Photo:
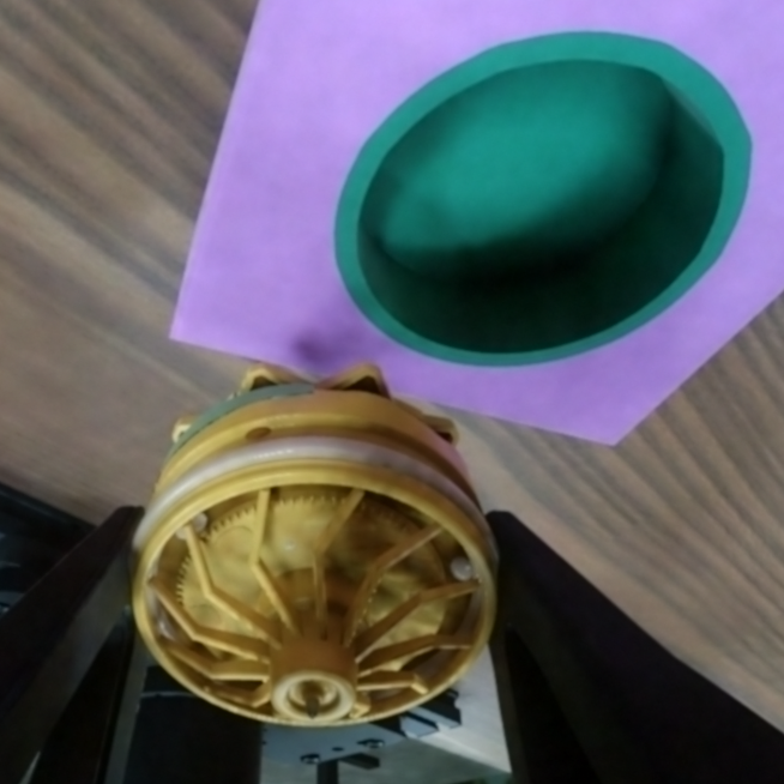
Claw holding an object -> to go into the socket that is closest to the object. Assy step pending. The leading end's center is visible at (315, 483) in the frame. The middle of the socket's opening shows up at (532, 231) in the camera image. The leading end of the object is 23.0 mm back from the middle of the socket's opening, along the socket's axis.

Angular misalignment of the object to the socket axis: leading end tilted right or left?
left

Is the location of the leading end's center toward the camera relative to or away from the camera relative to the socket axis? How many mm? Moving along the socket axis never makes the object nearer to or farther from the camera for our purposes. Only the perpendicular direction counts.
26.7 mm away

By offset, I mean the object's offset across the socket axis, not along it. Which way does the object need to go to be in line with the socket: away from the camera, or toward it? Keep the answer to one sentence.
It needs to go toward the camera.

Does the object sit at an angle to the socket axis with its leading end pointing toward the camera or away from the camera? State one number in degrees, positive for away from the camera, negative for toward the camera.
+15

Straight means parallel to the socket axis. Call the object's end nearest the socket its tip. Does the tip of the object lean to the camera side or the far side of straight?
It leans to the far side, by 15°.

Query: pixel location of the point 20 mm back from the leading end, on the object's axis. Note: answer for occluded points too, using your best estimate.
(314, 583)

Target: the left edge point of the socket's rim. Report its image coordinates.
(358, 260)

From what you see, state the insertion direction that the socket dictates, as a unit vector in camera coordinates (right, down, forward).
[0.02, -0.66, 0.75]

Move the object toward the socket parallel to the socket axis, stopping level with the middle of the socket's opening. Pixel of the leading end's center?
(315, 378)

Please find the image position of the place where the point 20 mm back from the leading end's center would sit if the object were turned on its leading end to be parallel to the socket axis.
(315, 606)

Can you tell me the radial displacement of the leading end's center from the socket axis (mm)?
48.5
